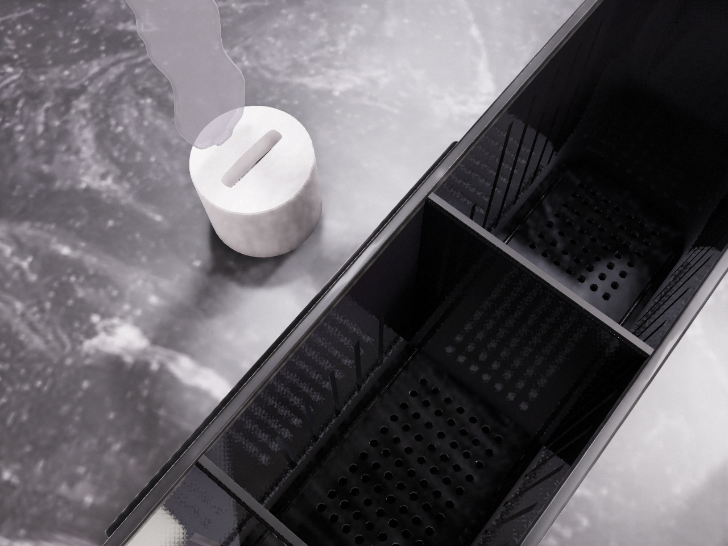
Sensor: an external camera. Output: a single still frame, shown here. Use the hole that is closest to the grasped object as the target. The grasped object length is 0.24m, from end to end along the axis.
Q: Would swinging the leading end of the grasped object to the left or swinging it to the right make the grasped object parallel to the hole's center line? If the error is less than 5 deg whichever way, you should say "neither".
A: neither
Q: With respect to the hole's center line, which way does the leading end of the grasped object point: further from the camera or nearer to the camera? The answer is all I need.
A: Nearer
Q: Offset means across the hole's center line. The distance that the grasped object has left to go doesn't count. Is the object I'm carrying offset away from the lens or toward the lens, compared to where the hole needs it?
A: It's offset away from the lens.
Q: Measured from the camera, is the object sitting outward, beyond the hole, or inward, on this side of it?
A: Outward
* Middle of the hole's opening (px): (251, 157)
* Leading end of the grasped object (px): (224, 141)
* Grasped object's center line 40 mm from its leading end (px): (188, 48)
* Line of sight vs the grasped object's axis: 45 deg
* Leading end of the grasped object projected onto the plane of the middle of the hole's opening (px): (224, 143)
